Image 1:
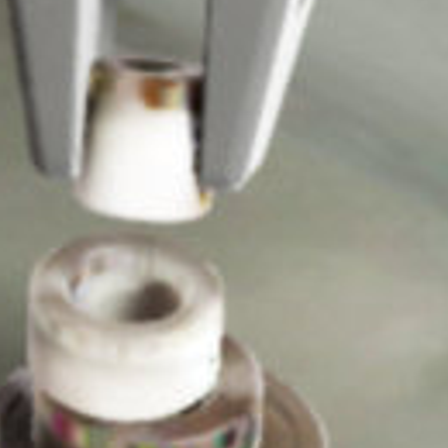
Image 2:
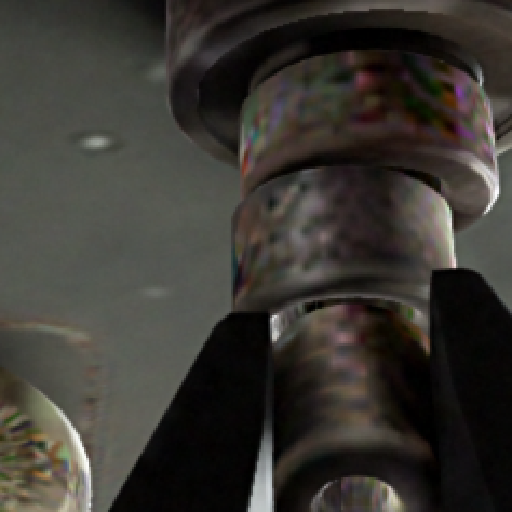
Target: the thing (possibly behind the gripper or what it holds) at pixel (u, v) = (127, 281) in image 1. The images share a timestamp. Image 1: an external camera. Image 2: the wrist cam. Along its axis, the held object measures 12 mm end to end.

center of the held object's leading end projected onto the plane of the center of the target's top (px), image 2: [348, 302]

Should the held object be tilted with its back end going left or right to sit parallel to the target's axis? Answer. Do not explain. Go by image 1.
left
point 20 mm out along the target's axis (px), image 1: [138, 82]
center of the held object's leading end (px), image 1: [140, 209]
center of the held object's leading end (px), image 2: [351, 361]
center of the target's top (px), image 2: [346, 329]
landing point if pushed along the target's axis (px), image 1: [138, 248]

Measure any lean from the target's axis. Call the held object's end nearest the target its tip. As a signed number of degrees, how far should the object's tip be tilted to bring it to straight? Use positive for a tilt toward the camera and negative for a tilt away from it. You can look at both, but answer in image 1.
-25°

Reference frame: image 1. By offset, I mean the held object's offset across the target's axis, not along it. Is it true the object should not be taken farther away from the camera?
Yes

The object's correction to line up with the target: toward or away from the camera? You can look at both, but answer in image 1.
Toward
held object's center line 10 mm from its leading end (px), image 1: [153, 91]

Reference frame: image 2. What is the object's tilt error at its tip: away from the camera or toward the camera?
The tip is off by 25° away from the camera.

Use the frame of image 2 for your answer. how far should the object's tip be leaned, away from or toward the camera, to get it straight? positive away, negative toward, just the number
-25°

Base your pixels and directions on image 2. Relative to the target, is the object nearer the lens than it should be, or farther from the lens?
Nearer

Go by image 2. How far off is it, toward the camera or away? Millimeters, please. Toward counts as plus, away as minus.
+5 mm
